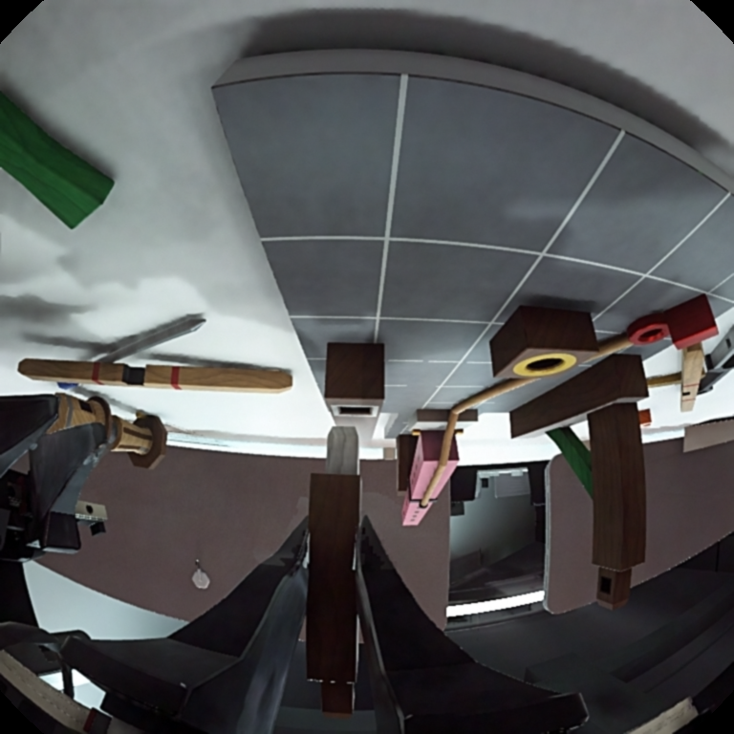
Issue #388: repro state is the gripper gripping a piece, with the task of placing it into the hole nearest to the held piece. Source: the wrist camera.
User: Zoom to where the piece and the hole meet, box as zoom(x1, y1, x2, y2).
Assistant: zoom(250, 360, 440, 550)
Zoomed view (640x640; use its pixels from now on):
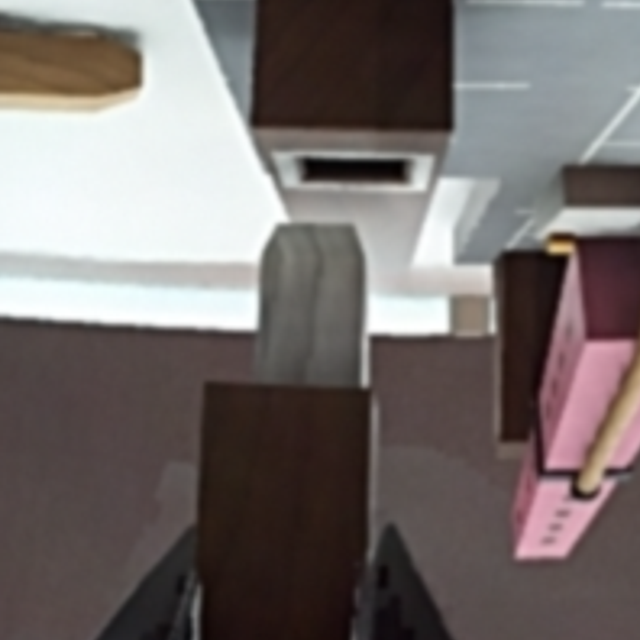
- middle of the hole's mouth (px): (353, 172)
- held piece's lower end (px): (318, 234)
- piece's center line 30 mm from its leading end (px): (308, 538)
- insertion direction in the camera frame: [0.01, -0.94, 0.33]
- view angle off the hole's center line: 78°
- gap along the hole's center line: 6.9 mm
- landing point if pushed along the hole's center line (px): (320, 167)
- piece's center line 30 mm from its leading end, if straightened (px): (311, 536)

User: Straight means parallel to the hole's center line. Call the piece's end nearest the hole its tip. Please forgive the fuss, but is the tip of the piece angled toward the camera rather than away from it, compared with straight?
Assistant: No

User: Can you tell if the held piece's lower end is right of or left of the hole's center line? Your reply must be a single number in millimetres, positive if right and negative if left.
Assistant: -3.4

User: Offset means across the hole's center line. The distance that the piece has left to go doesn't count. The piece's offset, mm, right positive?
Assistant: -3.4 mm

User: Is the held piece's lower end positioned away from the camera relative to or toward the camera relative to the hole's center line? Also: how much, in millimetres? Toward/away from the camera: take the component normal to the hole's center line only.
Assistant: toward, 2.1 mm
